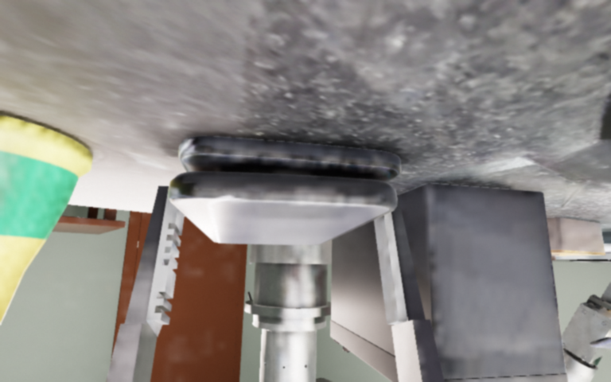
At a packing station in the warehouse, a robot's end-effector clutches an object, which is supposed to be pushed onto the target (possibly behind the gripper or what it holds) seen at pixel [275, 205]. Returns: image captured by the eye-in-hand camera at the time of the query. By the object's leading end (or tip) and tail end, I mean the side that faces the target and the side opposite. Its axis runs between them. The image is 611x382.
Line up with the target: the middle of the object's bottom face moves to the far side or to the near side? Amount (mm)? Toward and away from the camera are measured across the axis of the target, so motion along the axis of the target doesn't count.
Can't tell exactly from this view: probably between 4.0 mm to the near side and 10.0 mm to the far side. I'd look again from closer, or from another side.
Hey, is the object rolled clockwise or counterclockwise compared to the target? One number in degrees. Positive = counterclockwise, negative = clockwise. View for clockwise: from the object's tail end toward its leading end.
2
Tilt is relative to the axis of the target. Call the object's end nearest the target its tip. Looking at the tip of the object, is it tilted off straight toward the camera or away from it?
Away
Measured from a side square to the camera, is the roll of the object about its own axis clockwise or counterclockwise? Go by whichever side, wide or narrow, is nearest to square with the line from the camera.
clockwise
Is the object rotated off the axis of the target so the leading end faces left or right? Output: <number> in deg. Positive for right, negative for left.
-1
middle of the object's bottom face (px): (275, 213)
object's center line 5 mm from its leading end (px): (275, 223)
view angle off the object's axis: 80°
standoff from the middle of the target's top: 5.4 mm
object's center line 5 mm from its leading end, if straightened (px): (275, 223)
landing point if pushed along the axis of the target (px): (275, 202)
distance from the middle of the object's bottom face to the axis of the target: 7.5 mm
